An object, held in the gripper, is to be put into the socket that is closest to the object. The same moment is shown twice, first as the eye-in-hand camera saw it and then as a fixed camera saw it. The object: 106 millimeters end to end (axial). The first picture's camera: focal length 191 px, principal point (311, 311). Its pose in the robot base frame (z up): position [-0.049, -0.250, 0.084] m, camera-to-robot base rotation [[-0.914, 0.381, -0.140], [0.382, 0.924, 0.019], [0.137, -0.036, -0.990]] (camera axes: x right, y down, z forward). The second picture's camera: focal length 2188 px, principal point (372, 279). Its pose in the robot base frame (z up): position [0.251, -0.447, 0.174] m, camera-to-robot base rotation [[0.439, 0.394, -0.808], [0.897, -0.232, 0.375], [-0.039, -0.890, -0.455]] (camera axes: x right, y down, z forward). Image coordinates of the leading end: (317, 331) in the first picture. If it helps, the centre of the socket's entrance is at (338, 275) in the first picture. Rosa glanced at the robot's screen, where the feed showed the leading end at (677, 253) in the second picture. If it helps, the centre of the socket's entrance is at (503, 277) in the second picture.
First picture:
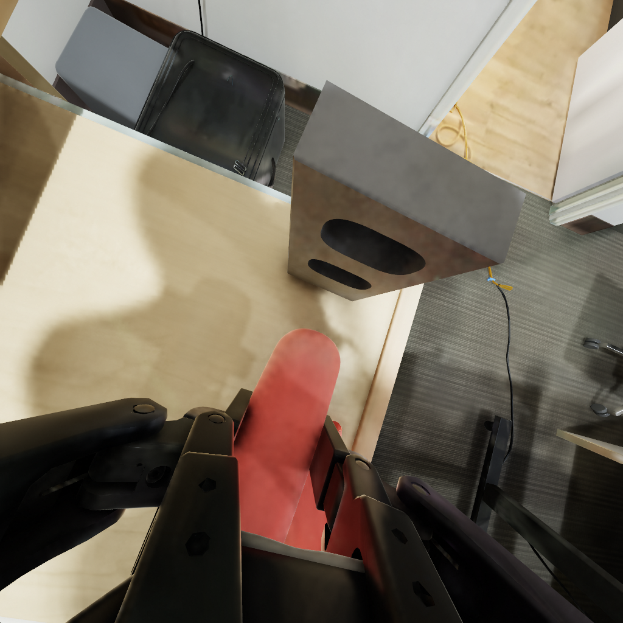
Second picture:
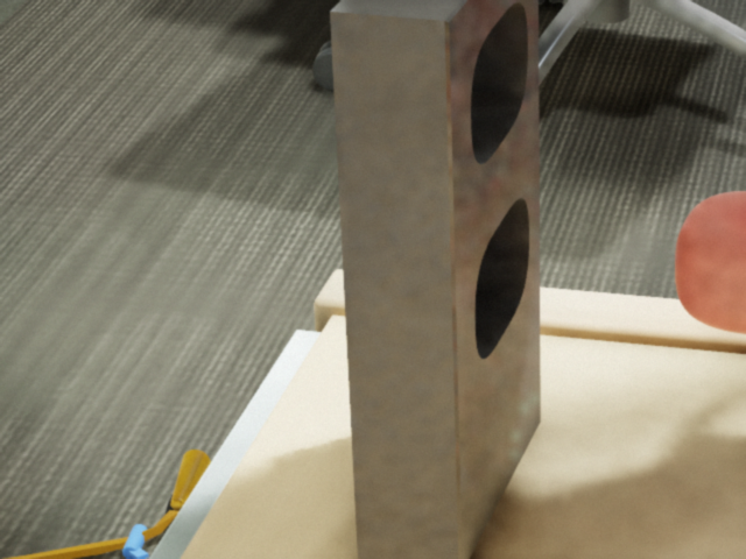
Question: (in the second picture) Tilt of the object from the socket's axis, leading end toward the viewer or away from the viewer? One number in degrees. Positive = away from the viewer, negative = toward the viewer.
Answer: 0
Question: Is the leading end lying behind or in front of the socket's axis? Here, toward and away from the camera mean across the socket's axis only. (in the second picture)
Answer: in front
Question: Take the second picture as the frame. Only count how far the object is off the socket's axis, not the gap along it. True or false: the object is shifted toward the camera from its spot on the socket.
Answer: True
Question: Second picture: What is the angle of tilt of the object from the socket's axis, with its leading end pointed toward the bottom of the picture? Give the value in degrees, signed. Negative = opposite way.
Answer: 0
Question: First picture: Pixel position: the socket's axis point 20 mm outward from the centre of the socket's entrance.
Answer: (326, 306)
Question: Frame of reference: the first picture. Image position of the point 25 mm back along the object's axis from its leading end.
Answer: (299, 377)
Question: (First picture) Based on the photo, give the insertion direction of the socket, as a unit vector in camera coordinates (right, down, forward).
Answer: [0.37, -0.92, 0.09]
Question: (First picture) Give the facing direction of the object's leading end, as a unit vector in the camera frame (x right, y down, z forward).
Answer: [0.37, -0.93, 0.09]
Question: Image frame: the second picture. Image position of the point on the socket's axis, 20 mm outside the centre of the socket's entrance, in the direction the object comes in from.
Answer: (601, 288)
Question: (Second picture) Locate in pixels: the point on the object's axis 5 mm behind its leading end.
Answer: (703, 256)
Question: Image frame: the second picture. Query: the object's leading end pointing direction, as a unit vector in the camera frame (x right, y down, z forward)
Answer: [-0.95, -0.11, 0.30]
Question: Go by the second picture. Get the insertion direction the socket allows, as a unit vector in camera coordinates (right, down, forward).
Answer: [-0.95, -0.11, 0.30]
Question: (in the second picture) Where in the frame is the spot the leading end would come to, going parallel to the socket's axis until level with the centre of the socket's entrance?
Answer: (500, 233)
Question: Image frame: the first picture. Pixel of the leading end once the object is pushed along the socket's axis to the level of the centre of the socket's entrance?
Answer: (341, 270)
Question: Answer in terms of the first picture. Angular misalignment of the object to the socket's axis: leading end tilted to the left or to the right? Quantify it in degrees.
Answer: 0°
